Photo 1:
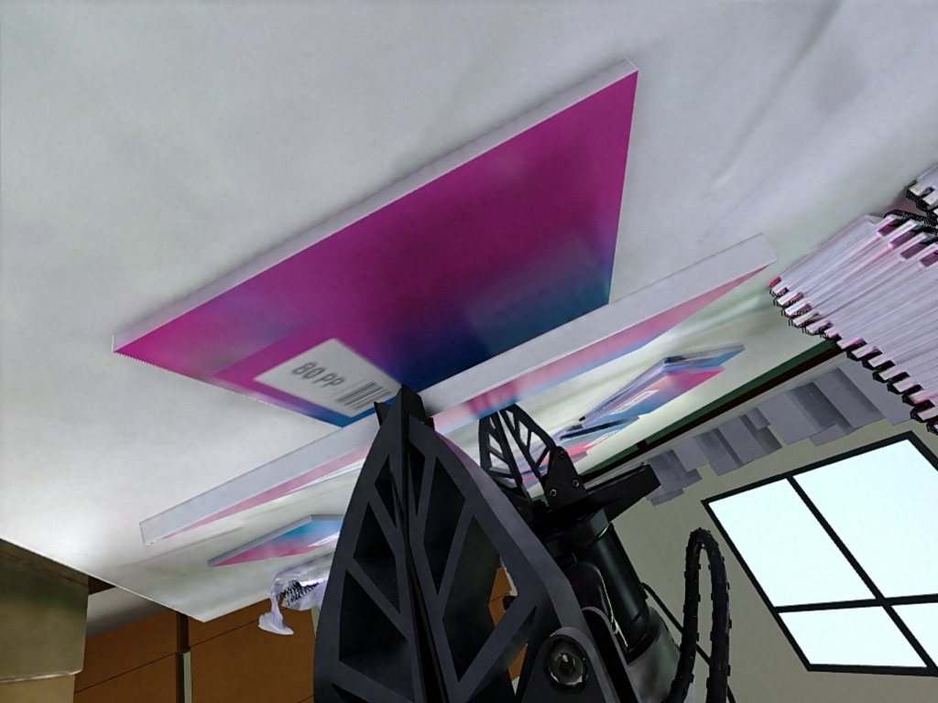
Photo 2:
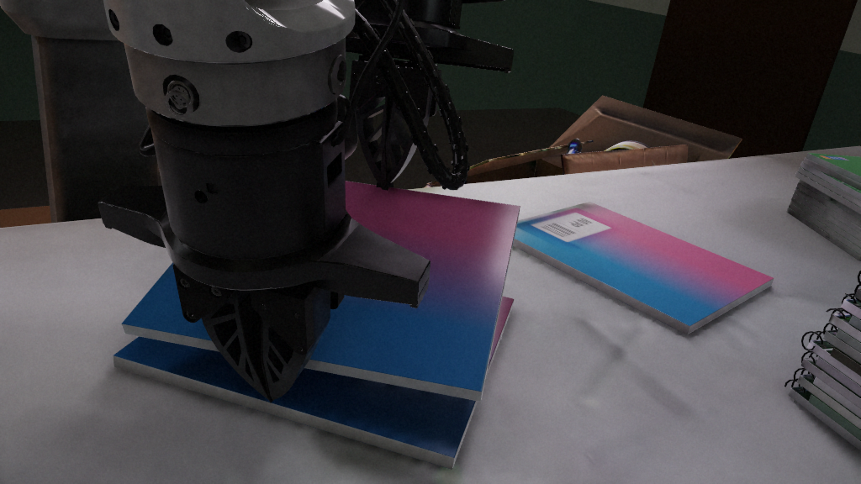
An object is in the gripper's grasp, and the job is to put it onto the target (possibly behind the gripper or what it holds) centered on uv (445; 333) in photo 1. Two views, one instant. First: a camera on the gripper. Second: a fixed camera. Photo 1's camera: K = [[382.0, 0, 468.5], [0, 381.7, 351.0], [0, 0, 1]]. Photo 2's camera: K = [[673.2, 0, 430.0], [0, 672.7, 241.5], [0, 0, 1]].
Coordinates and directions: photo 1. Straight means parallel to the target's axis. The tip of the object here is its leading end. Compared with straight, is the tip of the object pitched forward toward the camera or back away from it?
The tip is pitched forward toward the camera.
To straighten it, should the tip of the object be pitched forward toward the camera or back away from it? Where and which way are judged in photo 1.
The tip should be pitched back away from the camera.
